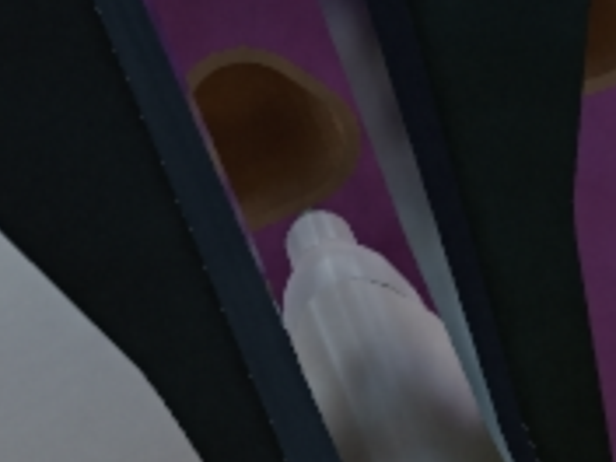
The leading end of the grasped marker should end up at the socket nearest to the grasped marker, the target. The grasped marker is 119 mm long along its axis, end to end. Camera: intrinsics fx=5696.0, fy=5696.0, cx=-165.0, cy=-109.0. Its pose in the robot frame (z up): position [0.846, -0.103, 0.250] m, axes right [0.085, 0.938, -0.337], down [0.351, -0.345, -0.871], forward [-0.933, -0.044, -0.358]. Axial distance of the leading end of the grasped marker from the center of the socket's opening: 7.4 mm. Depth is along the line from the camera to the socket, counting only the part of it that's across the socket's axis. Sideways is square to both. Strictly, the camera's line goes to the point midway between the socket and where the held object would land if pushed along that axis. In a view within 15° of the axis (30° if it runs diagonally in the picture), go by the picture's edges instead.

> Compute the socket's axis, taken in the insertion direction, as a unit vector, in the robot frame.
[-1.00, 0.00, 0.00]
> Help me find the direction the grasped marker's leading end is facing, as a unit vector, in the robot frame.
[-1.00, 0.00, 0.00]
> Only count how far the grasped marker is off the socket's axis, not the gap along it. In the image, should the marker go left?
Yes
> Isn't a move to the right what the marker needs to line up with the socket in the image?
No
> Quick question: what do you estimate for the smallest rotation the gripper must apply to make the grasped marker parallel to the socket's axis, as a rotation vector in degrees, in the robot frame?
[0, 0, 0]
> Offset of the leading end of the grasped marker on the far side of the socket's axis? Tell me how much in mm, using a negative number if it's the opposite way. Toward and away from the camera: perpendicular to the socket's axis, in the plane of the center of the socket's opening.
3.8
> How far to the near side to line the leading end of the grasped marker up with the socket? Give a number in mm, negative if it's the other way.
3.8
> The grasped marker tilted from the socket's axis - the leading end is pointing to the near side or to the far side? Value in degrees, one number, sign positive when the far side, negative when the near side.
0
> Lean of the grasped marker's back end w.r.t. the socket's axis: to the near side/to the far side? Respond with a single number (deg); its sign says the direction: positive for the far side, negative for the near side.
0
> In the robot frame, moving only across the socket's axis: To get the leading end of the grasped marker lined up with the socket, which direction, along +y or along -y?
-y
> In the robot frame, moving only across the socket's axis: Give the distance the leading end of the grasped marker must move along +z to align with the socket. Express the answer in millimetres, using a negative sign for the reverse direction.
3.7
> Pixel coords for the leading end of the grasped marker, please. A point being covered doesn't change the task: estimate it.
(308, 215)
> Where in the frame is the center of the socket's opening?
(255, 143)
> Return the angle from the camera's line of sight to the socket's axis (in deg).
25°
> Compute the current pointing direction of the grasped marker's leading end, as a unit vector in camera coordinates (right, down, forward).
[-0.09, -0.35, 0.93]
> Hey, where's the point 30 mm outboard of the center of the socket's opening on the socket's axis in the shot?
(320, 308)
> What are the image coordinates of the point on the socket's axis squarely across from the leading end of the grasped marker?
(270, 181)
